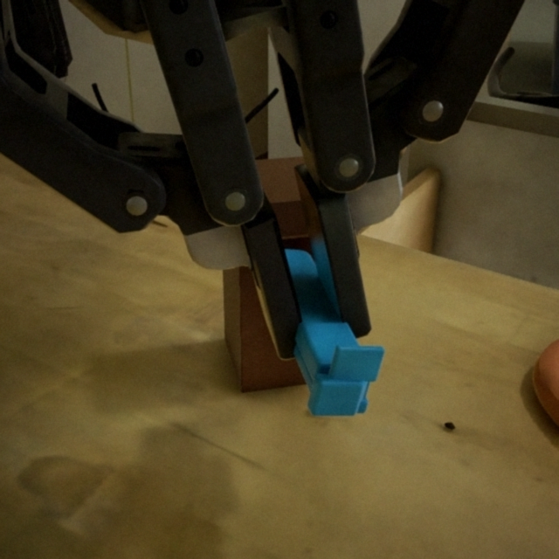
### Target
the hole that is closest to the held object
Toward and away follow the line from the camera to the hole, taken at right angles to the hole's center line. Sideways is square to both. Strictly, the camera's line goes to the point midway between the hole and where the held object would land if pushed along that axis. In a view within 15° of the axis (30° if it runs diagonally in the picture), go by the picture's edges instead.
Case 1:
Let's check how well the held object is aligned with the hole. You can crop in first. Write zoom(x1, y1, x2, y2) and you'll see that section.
zoom(200, 210, 360, 370)
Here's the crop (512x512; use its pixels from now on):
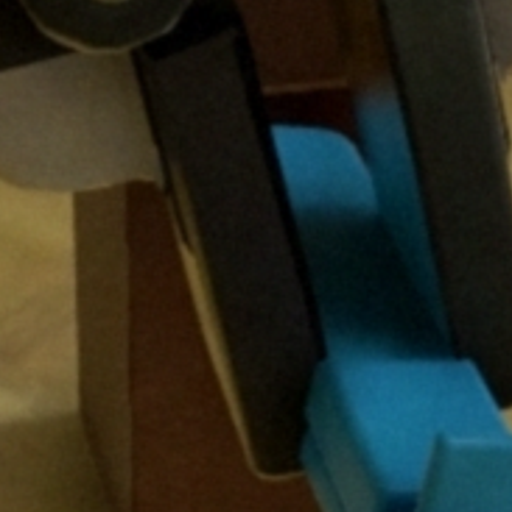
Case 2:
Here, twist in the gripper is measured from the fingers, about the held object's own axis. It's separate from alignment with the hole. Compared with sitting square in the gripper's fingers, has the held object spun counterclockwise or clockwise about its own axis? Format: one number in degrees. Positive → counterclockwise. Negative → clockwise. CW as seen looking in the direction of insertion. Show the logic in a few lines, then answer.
Across its leading end, its midline runs from [201, 165] to [334, 174]
Square in the fingers, that would run from [202, 190] to [334, 150]
So it's rolled about 23° clockwise
Answer: -23
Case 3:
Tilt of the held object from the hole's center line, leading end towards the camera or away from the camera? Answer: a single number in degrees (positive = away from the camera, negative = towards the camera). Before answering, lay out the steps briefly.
If it were straight, the held object would be seen about 32° from end-on
It's seen about 31° from end-on
Its tail end leans 32 - 31 = 1° towards the camera, so its leading end points away from the camera
Answer: 1
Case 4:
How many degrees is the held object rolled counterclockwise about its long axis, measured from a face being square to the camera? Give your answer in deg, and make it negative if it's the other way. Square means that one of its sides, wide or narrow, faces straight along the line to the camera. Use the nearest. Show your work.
Across its leading end, its midline runs from [201, 165] to [334, 174]
Square to the camera, that would run from [205, 200] to [331, 140]
So it's rolled about 33° clockwise
Answer: -33
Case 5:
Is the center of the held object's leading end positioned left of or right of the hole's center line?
left
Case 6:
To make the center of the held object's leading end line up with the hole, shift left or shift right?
right
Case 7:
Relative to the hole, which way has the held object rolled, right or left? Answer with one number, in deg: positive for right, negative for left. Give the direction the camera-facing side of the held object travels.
10
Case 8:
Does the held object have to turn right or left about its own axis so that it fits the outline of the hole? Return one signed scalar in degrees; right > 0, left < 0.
-10
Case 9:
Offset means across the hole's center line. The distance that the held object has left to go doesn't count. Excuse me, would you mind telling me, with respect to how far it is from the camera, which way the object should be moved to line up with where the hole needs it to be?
Farther from the camera
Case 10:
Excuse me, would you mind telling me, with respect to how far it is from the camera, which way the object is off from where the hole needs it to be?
Too near the camera
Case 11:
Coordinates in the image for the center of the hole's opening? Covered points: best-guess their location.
[305, 140]
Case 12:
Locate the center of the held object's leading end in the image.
[268, 170]
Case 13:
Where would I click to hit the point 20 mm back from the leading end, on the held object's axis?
[328, 293]
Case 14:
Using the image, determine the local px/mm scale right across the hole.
11.7
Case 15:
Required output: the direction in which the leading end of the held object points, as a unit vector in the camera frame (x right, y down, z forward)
[-0.22, -0.49, 0.85]
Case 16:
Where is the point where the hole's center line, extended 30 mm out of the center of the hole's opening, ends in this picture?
[403, 322]
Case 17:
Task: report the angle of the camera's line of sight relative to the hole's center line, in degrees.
31
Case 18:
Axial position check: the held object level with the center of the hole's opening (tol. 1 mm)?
no
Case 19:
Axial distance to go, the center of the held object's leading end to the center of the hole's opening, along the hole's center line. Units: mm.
7.3 mm
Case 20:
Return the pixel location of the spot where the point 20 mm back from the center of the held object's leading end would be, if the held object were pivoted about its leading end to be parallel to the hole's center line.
[330, 293]
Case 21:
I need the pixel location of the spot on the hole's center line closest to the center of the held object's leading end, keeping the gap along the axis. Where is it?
[327, 180]
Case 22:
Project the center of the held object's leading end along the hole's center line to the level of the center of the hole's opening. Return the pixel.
[248, 129]
